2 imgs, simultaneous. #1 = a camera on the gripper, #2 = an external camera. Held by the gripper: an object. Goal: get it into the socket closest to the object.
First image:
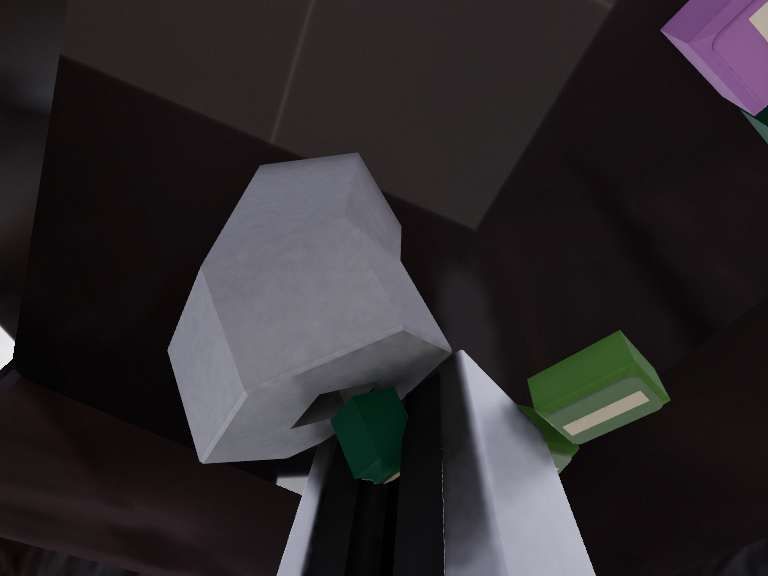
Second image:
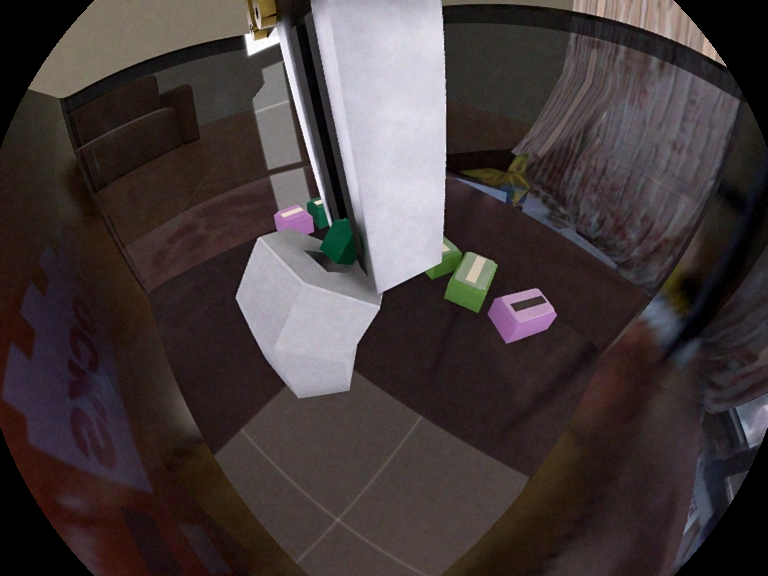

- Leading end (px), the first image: (361, 403)
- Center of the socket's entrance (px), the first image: (335, 404)
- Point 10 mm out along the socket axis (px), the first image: (362, 467)
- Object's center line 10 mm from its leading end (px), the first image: (389, 464)
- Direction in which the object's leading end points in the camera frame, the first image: [-0.42, -0.79, 0.44]
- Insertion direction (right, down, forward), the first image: [-0.43, -0.79, 0.44]
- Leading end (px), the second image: (336, 257)
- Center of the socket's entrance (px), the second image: (327, 261)
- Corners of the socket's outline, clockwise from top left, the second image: (302, 249), (328, 252), (352, 273), (327, 272)
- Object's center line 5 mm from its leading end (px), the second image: (344, 242)
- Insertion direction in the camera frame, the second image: [-0.50, 0.81, 0.29]
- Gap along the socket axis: 1.2 mm
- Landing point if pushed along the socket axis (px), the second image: (334, 260)
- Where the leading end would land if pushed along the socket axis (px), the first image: (358, 396)
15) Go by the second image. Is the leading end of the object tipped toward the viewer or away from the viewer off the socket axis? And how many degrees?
Away, 1°
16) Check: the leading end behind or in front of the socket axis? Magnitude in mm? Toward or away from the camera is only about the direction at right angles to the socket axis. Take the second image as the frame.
Behind, 3.7 mm
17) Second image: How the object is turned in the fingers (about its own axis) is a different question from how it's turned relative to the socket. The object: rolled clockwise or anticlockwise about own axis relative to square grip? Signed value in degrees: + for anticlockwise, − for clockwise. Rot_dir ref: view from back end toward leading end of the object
21
